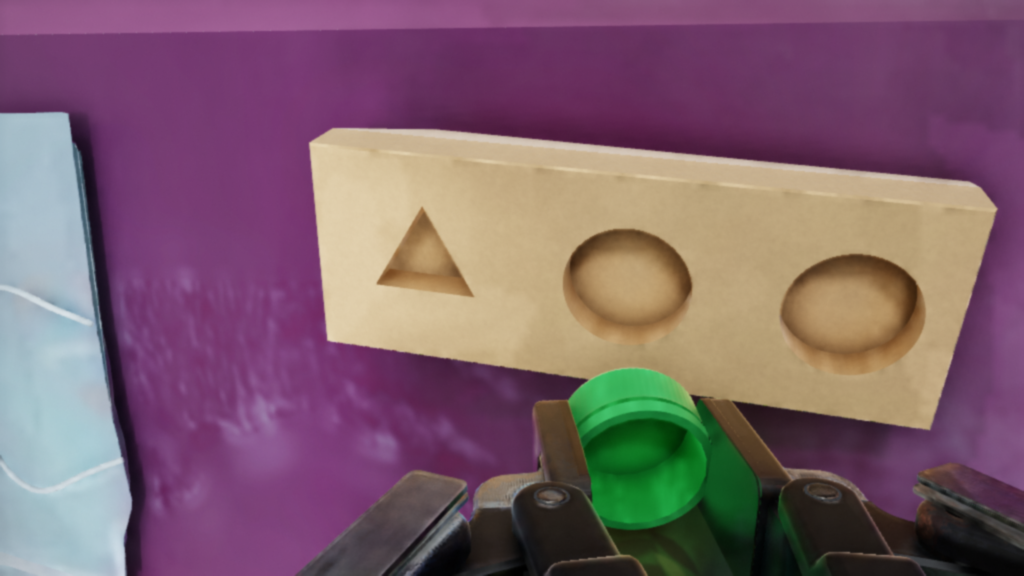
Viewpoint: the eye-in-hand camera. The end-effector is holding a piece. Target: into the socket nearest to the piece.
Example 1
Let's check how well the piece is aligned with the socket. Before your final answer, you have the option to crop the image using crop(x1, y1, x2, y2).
crop(430, 120, 860, 550)
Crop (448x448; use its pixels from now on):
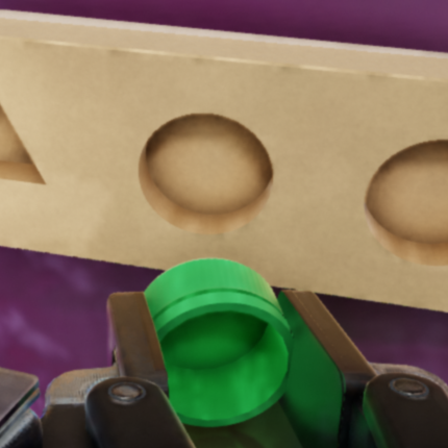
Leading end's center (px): [203, 313]
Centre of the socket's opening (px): [204, 175]
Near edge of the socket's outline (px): [218, 114]
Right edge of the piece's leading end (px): [271, 319]
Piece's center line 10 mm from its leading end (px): [212, 345]
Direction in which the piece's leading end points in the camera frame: [-0.05, -0.47, 0.88]
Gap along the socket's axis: 33.2 mm
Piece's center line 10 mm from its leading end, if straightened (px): [197, 343]
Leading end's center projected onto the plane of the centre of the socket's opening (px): [220, 233]
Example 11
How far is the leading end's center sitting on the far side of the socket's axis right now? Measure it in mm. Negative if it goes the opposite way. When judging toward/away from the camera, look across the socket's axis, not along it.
13.8
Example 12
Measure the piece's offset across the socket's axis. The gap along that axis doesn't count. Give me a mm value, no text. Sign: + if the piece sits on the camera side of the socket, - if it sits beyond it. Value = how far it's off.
-13.8
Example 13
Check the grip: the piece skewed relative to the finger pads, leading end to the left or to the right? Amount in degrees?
0°
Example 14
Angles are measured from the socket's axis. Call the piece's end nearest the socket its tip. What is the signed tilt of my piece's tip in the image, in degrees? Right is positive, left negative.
-17°
